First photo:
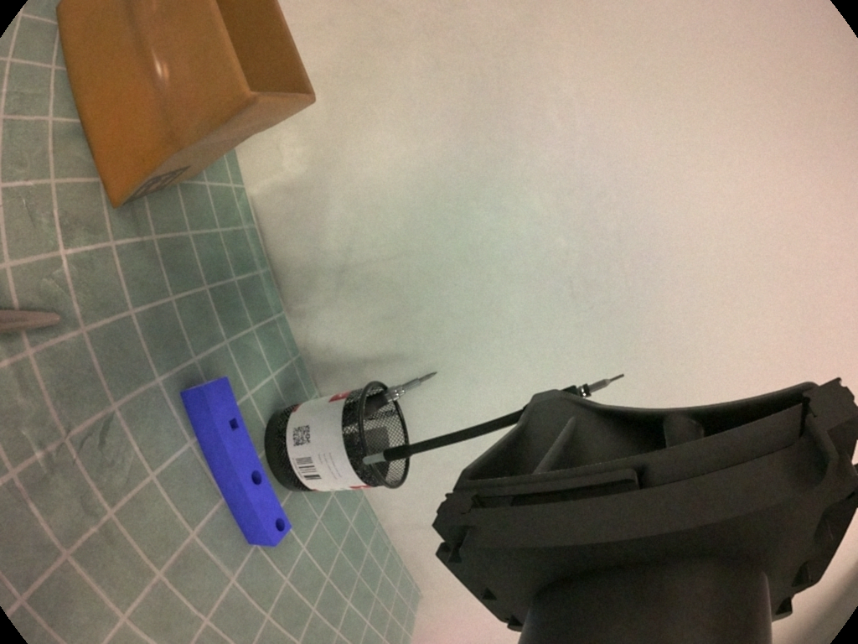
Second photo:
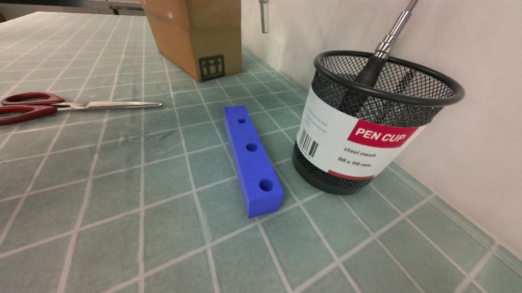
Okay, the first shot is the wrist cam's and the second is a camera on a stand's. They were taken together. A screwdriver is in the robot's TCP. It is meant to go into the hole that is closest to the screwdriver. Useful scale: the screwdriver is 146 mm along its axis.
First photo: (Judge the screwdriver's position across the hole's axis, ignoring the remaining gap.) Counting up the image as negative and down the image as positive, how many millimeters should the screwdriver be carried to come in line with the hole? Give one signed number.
+4 mm
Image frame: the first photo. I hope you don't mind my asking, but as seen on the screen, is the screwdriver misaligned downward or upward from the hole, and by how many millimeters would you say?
Upward, 4 mm
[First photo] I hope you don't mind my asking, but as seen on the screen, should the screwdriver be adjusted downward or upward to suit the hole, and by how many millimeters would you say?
Downward, 4 mm
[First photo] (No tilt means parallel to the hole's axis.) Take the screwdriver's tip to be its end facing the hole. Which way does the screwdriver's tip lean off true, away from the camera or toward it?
Away
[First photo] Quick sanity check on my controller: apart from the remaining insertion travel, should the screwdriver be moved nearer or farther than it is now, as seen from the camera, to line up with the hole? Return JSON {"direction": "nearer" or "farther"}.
{"direction": "nearer"}
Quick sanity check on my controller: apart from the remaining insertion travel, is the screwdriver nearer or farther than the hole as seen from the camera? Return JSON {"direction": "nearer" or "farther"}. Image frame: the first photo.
{"direction": "farther"}
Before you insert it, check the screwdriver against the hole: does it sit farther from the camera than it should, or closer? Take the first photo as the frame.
Farther
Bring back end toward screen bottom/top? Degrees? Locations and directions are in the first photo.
Toward screen bottom, 5°
